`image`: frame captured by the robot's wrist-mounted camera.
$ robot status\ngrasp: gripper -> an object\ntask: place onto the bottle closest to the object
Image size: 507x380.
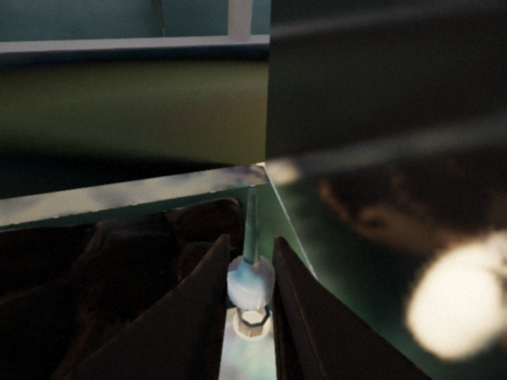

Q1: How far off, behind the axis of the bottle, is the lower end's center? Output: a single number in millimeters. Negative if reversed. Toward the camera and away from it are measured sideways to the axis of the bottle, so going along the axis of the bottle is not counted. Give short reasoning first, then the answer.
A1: Lower end at (250, 289), bottle at (253, 311)
Gap along the axis ≈ 12.3 mm
Pushed straight on, it lands at (248, 306)
Its miss has a component of 3.8 px away from the viewer
Scale that way ≈ 2.55 px/mm
Offset = 3.8 / 2.55 = 1.5 mm
So: +1.5
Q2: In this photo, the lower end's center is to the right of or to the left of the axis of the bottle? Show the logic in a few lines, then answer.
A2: Lower end at (250, 289), bottle at (253, 311)
Gap along the axis ≈ 12.3 mm
Pushed straight on, it lands at (248, 306)
Its miss has a component of 5.7 px to the left
Scale that way ≈ 2.73 px/mm
Offset = 5.7 / 2.73 = 2.1 mm
So: Left
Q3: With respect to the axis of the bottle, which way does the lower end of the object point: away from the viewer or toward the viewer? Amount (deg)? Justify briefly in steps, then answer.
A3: Lower end at (250, 289)
30 mm back along its center line: (251, 233)
If it were straight, that would be at (258, 232)
The difference has a component of 1.4 px toward the viewer
At about 2.71 px/mm, that's 1.4 / 2.71 = 0.5 mm
Its top leans asin(0.5 / 30) = 1° that way, so its lower end points away from the viewer
So: 1 degree away
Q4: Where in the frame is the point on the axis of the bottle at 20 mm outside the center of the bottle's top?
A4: (258, 281)
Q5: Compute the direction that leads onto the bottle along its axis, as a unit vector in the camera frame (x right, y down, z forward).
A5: [-0.08, 0.73, 0.67]
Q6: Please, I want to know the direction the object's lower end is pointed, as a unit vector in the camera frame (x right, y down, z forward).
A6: [-0.02, 0.73, 0.68]
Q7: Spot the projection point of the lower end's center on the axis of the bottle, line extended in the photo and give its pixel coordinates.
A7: (256, 293)
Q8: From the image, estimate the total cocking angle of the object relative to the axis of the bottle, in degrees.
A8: 4
